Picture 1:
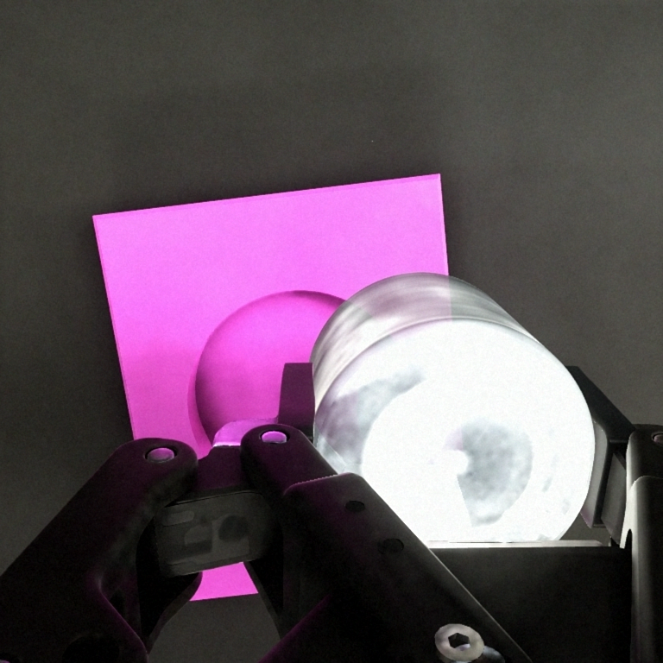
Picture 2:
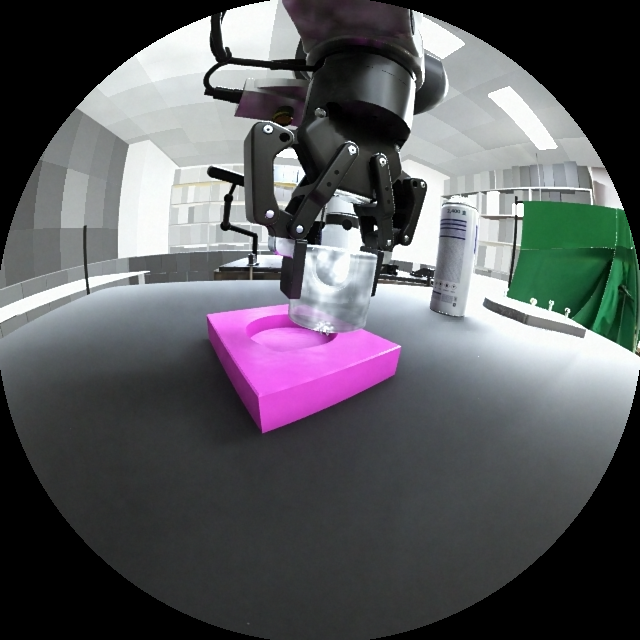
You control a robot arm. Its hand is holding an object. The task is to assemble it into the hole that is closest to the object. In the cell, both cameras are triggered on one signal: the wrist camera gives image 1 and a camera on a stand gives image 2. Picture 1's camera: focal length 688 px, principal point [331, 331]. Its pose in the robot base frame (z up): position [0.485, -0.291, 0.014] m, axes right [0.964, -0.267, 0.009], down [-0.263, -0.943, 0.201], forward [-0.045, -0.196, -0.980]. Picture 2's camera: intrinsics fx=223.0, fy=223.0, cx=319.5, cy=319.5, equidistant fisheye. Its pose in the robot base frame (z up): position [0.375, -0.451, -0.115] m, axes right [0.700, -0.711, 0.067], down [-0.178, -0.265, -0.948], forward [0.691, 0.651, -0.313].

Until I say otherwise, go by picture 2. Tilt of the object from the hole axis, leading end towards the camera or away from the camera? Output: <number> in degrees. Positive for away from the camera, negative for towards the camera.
3
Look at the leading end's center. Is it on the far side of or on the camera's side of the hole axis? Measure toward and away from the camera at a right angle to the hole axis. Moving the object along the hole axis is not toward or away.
far side
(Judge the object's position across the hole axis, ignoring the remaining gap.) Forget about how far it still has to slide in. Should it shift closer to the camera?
Yes
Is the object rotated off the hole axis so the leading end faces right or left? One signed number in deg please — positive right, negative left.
-3
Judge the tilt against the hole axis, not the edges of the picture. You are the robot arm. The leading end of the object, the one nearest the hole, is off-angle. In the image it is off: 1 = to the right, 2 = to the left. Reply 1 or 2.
2
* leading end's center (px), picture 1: [410, 387]
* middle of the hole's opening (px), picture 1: [294, 408]
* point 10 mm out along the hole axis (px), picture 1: [292, 420]
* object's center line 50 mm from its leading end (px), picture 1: [445, 472]
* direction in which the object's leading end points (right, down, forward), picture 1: [-0.03, -0.26, 0.96]
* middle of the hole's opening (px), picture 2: [290, 329]
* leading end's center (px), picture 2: [326, 317]
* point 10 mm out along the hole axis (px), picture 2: [291, 314]
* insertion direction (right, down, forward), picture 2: [-0.07, 0.95, 0.31]
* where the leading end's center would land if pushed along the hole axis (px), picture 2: [326, 321]
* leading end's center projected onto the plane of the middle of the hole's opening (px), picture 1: [409, 384]
